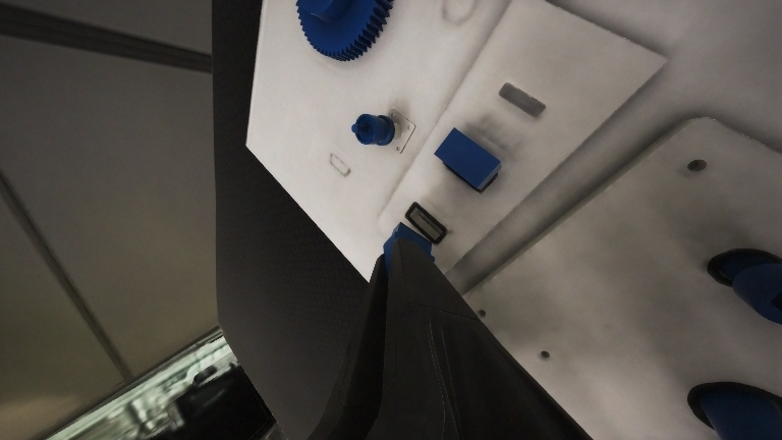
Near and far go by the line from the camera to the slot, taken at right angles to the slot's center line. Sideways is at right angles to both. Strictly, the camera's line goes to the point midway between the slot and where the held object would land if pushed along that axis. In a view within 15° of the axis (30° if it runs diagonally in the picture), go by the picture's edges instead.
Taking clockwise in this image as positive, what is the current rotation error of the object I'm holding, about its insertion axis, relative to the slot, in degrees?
+6°

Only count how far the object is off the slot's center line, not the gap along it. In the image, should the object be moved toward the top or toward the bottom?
Top

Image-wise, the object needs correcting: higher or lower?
Higher

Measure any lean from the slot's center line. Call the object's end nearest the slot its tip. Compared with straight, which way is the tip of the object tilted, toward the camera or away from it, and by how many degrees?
Away from the camera, 5°

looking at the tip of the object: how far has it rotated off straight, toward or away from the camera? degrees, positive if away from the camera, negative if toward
+5°

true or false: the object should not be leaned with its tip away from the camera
true

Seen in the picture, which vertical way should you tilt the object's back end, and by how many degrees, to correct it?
Up, 26°

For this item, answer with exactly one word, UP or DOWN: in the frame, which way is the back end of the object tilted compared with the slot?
DOWN

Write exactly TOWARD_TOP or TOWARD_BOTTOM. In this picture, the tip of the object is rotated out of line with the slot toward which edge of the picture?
TOWARD_TOP
